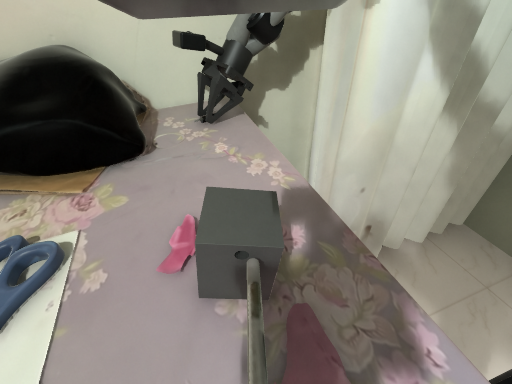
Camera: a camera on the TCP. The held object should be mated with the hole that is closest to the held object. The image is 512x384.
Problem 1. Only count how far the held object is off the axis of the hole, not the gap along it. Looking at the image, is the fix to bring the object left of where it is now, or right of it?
The fix is to bring it left.
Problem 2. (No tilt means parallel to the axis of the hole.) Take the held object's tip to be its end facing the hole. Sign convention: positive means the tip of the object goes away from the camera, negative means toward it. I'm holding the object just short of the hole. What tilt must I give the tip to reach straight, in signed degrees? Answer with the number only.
-13.6
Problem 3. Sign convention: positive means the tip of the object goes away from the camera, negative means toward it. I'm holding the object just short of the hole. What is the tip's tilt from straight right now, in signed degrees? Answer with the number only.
13.6
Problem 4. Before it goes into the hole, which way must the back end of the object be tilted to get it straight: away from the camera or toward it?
The back end must be tilted 13.6° away from the camera.
